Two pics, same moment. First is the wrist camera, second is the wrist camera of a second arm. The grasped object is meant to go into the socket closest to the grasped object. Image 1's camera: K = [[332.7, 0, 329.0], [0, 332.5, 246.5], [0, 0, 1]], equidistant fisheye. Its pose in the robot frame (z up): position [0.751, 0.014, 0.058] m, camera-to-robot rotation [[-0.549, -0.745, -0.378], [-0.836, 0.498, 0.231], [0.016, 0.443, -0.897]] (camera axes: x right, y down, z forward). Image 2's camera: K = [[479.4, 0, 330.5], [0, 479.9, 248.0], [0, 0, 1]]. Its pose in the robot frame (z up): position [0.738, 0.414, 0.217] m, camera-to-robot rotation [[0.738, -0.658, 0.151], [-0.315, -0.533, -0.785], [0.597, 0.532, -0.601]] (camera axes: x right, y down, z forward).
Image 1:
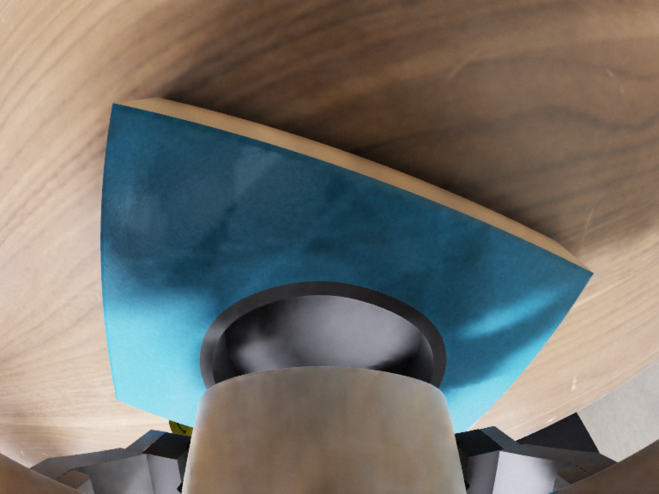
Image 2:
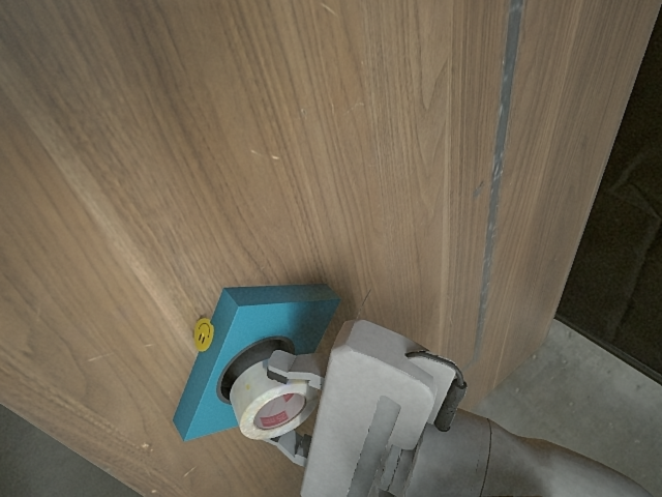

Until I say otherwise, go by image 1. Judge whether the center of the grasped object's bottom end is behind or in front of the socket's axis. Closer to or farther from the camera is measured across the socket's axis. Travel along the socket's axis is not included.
In front

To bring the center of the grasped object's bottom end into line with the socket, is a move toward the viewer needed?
No

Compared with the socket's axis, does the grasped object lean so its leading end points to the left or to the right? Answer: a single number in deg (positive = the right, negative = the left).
-1

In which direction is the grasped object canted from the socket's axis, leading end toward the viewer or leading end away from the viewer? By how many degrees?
11° toward

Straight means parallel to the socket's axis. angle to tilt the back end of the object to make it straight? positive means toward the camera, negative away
+11°
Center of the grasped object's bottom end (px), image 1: x=322, y=427
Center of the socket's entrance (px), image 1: x=322, y=386
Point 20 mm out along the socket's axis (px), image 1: x=322, y=440
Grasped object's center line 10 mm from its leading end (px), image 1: x=323, y=461
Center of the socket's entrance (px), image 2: x=257, y=371
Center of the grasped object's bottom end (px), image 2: x=268, y=384
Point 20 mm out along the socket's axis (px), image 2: x=269, y=388
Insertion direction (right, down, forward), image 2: [-0.60, -0.53, 0.60]
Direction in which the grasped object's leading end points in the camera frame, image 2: [-0.43, -0.58, 0.69]
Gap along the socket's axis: 16.3 mm
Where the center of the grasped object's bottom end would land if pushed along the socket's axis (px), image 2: x=258, y=370
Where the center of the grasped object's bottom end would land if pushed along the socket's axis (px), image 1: x=322, y=383
